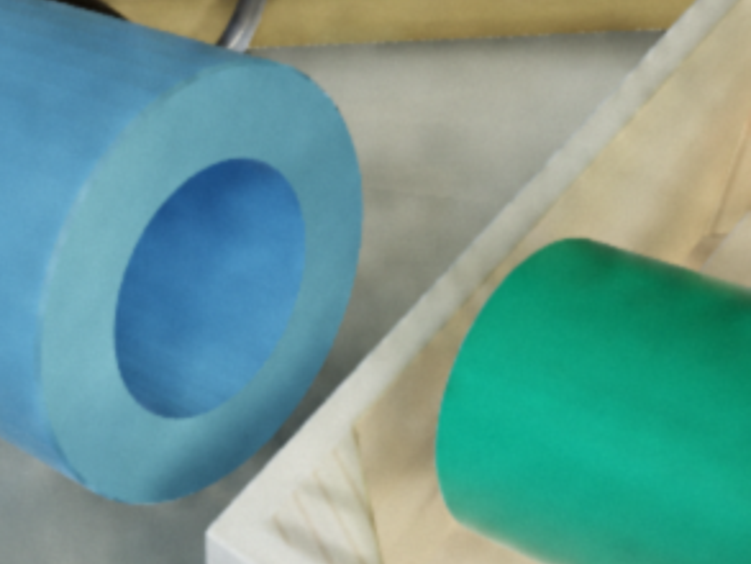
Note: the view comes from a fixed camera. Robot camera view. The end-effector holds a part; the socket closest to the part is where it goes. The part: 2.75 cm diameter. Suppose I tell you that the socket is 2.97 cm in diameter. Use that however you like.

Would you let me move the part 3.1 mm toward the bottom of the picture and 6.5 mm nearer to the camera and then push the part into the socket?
Not yet. That move goes the wrong way. Shift the part 3.1 mm toward the bottom of the picture and 6.5 mm further from the camera. Then guide it straight in.
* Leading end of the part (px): (528, 385)
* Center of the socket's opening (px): (213, 291)
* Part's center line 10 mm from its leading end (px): (634, 426)
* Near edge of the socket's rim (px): (130, 257)
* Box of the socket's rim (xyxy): [113, 157, 304, 418]
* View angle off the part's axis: 62.2°
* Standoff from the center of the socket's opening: 40.9 mm
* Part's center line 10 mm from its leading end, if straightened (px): (634, 428)
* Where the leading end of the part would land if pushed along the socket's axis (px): (190, 249)
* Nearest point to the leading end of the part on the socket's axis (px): (547, 431)
